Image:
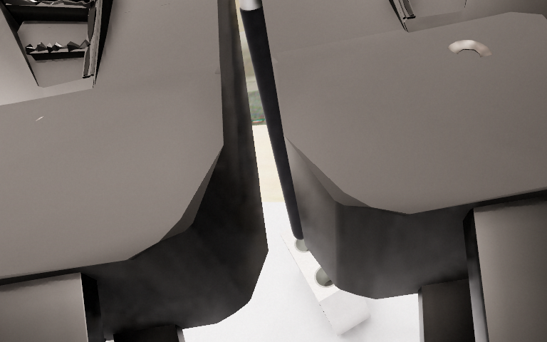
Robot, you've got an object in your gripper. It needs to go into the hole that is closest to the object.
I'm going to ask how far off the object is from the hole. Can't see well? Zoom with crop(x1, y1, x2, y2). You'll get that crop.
crop(240, 190, 380, 330)
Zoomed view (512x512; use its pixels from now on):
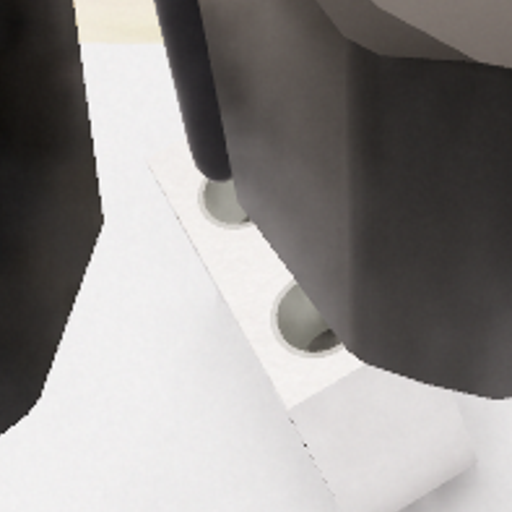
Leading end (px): (221, 172)
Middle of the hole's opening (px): (317, 313)
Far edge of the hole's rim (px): (301, 281)
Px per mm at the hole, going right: 8.1
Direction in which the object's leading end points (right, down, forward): [0.16, 0.69, 0.70]
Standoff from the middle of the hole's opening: 26.9 mm
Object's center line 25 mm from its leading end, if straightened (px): (153, 36)

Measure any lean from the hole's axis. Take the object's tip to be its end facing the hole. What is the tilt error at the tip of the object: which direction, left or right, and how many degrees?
Left, 9°

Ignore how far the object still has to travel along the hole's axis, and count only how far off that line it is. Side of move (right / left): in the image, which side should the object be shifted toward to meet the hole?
Right

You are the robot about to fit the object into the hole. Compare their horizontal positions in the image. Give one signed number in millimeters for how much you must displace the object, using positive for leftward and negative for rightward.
-2.9 mm

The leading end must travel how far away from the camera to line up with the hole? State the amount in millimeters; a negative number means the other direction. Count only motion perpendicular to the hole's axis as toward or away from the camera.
-4.8

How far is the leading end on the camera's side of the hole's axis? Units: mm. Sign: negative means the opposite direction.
-4.8

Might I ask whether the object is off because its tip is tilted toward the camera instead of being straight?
No

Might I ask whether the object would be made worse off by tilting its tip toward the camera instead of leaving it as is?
No
